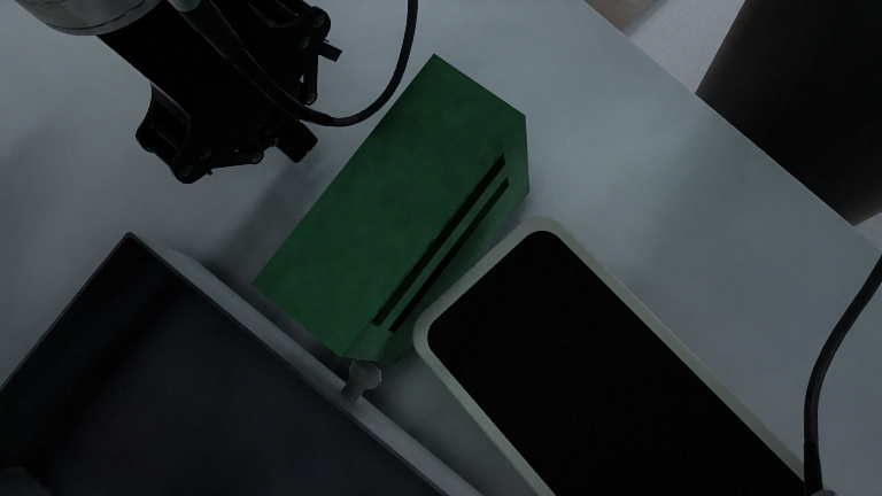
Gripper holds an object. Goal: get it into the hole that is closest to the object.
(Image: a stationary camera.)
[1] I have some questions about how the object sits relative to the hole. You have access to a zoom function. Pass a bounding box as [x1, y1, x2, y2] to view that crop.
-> [260, 6, 750, 496]
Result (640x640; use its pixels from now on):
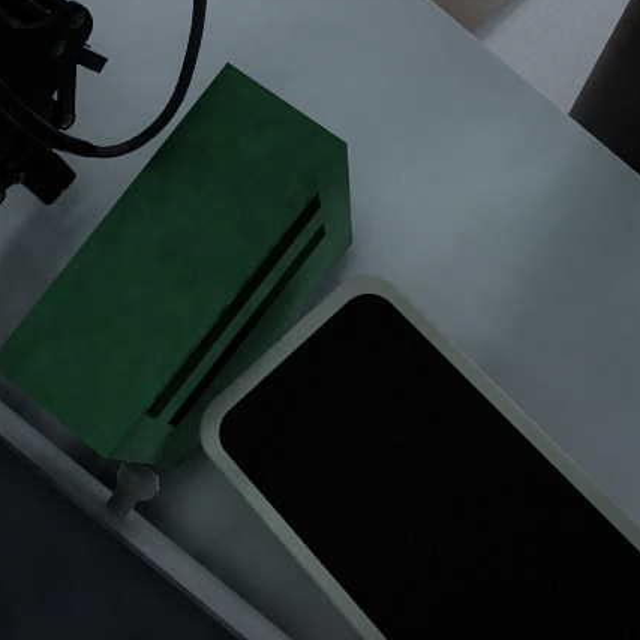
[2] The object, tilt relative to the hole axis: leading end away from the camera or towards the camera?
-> Away
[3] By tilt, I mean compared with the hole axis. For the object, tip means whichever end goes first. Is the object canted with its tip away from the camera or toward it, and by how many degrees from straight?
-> Tip away from the camera, 6.1°
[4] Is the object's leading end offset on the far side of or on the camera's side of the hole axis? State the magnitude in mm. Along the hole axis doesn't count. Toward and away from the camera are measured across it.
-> Unclear from this view: probably between 8.0 mm to the camera's side and 2.0 mm to the far side. A closer look or another angle would help.
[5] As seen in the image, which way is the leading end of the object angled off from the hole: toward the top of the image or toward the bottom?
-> top
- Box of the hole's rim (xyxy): [167, 221, 325, 427]
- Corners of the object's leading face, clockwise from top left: (197, 412), (352, 271), (356, 282), (207, 418)
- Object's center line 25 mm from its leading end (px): (333, 405)
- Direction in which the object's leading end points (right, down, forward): [-0.64, -0.70, 0.32]
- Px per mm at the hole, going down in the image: 3.2
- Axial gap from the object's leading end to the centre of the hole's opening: 11.3 mm
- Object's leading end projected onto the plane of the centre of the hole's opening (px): (250, 324)
